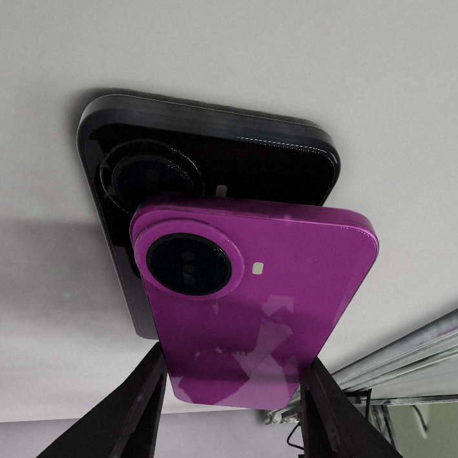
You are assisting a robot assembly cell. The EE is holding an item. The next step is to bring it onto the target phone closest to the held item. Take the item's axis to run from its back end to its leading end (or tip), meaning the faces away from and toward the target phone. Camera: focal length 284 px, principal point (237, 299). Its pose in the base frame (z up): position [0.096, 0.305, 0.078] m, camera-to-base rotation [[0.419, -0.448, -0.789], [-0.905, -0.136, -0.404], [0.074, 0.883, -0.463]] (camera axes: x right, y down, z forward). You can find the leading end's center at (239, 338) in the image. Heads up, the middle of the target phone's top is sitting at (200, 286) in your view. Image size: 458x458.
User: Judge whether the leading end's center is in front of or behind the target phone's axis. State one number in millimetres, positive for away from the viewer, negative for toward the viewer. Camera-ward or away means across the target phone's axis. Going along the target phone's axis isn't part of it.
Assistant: 13

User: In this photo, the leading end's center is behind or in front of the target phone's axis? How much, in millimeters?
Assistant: 13 mm behind

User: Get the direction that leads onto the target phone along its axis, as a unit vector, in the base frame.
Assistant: [0.00, 0.00, -1.00]

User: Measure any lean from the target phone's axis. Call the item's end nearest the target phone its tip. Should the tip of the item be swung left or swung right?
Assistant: It should be swung left.

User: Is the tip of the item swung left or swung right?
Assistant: It's swung right.

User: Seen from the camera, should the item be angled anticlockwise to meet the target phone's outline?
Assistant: No

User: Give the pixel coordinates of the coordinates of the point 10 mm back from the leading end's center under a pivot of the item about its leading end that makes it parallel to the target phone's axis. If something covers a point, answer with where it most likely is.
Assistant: (240, 359)

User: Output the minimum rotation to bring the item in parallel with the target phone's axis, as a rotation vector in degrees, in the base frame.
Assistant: [12, -7, 0]

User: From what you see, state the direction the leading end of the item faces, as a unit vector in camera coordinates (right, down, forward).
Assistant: [0.06, -0.77, 0.63]

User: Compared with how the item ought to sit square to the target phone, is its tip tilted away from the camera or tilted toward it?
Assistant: Away from the camera

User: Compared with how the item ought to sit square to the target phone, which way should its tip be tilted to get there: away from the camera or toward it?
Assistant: Toward it

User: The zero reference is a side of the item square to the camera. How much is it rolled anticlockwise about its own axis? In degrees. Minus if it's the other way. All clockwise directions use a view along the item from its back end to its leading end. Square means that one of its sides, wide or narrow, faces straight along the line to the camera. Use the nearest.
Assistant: -2

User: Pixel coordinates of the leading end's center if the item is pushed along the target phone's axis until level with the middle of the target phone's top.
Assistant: (235, 297)

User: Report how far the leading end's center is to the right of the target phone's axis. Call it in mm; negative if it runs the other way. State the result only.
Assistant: 17

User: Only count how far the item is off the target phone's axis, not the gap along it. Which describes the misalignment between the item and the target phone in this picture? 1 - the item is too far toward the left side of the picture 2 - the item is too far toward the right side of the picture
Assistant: 2

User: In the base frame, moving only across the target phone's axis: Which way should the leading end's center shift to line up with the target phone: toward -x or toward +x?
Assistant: +x

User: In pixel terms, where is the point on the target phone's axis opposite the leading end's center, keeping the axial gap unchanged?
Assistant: (201, 330)

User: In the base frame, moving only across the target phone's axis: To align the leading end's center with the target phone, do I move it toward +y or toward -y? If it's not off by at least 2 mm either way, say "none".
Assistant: +y
